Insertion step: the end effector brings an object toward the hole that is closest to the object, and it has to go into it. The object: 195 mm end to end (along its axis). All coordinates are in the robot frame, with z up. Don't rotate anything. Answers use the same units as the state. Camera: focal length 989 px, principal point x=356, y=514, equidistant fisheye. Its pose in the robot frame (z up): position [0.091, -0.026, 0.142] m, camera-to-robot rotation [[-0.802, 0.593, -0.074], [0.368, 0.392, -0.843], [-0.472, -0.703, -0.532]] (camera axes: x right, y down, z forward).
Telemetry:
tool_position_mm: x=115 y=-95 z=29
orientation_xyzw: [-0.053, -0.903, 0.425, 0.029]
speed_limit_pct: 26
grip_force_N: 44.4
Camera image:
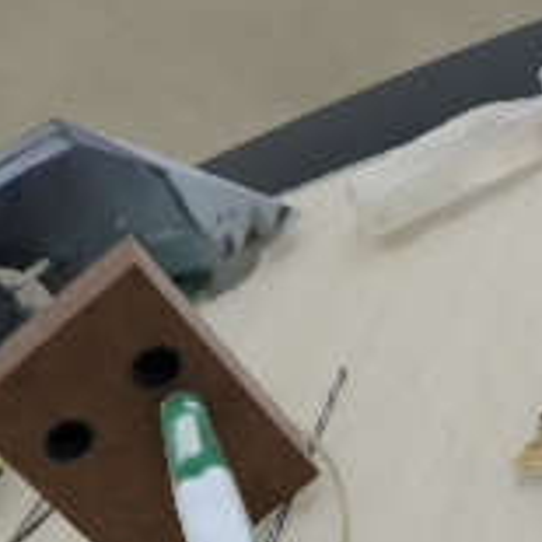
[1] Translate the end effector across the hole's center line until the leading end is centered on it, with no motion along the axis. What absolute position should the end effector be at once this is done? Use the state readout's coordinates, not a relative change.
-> x=116 y=-95 z=38
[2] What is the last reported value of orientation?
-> [-0.053, -0.903, 0.425, 0.029]
